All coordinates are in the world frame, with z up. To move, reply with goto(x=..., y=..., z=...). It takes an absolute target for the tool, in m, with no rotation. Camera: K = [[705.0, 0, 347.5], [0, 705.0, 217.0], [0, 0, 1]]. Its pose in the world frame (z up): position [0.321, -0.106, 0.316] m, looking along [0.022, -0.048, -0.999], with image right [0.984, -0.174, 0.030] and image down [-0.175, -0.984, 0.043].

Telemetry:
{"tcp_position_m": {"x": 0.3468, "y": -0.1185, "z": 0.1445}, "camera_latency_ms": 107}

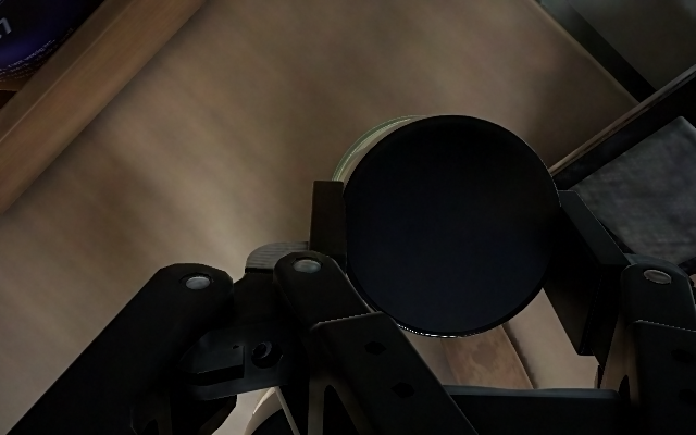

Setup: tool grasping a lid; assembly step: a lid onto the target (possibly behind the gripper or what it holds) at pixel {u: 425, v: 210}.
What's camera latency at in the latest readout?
107 ms
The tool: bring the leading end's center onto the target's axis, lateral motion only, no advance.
goto(x=0.3442, y=-0.1155, z=0.1445)
